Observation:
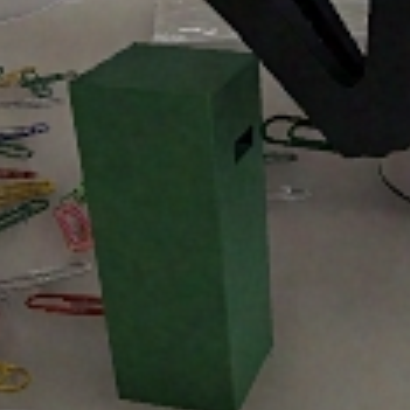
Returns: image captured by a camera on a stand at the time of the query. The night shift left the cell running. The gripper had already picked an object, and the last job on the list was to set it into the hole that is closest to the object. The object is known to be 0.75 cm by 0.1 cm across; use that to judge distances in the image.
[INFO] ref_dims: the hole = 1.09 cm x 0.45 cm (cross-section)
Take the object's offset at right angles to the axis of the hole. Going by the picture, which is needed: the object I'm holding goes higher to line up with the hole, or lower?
lower

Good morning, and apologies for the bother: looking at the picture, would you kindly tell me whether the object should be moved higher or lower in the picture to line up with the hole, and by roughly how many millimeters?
Lower, by 3.6 mm

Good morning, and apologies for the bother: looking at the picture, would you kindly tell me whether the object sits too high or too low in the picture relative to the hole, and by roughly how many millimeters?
Too high, by 3.6 mm
